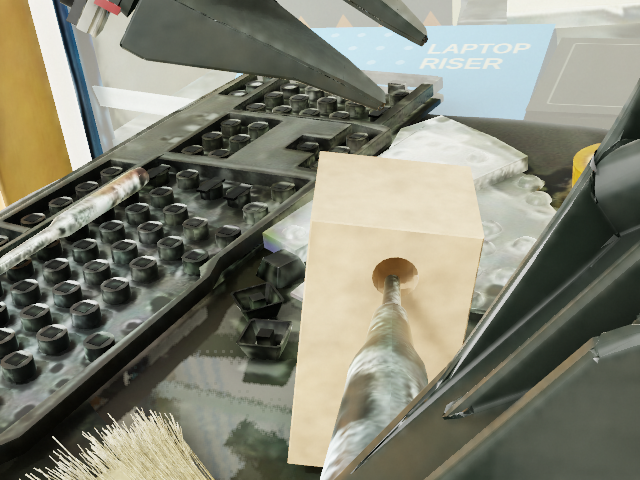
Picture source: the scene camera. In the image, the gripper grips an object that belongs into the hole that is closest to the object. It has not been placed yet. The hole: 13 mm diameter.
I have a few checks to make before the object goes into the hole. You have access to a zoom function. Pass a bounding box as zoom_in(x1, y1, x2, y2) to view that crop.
zoom_in(290, 230, 470, 410)
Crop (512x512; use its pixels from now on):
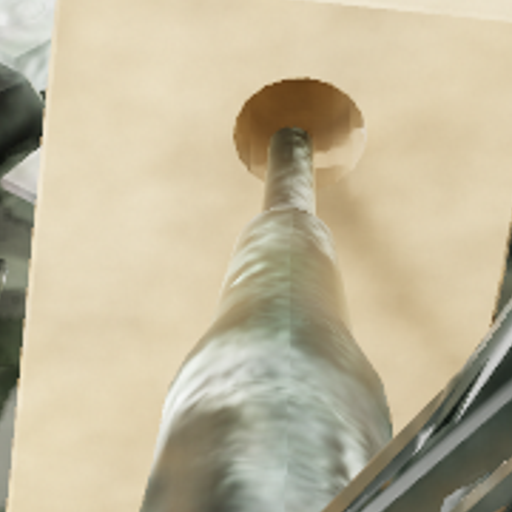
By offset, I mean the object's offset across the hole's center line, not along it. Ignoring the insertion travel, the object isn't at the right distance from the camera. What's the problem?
It's too far from the camera.
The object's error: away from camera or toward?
Away from the camera.
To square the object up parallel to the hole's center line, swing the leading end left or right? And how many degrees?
left, 2°
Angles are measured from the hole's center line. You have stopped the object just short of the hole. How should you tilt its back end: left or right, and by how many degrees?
Right, 2°
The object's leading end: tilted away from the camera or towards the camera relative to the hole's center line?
away
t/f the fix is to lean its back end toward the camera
false
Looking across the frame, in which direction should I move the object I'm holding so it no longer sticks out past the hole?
To the right.
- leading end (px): (291, 147)
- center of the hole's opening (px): (299, 135)
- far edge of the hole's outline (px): (301, 192)
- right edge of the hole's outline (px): (366, 133)
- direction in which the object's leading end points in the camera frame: [0.09, -0.37, 0.92]
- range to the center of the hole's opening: 26.7 cm
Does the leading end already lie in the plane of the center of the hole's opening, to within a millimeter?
yes
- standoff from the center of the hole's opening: 0.0009 m
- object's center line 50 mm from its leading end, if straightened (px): (297, 464)
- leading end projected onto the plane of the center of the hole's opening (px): (291, 142)
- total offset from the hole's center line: 0.0012 m
